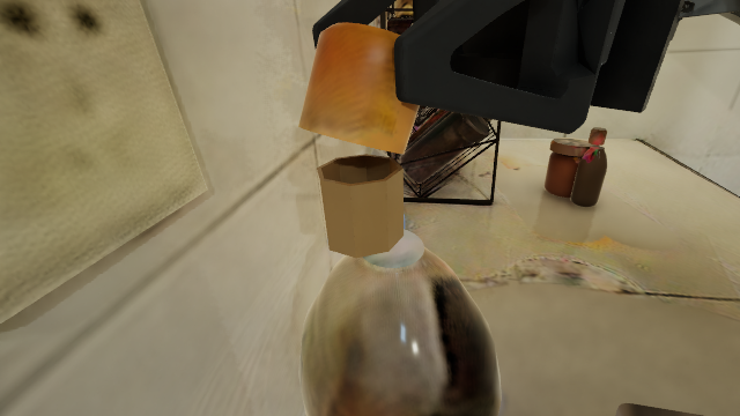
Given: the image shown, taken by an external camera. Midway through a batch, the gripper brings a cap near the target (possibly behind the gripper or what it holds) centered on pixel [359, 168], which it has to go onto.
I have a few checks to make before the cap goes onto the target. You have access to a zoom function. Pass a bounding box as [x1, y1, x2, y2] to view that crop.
[290, 0, 520, 230]
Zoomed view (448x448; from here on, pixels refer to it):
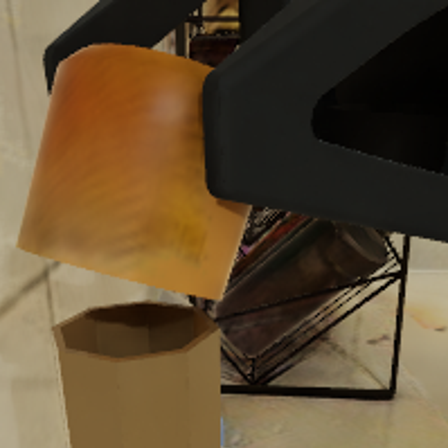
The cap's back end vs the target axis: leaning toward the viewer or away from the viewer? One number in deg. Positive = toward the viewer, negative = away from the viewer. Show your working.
If it were straight, the cap would be seen about 74° from end-on
It's seen about 88° from end-on
Its back end leans 88 - 74 = 14° away from the viewer, so its lower end points toward the viewer
Answer: -14
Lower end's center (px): (120, 272)
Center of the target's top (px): (133, 327)
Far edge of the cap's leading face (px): (114, 267)
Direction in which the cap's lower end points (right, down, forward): [-0.25, 0.94, 0.22]
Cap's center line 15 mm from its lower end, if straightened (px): (112, 173)
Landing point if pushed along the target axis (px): (125, 330)
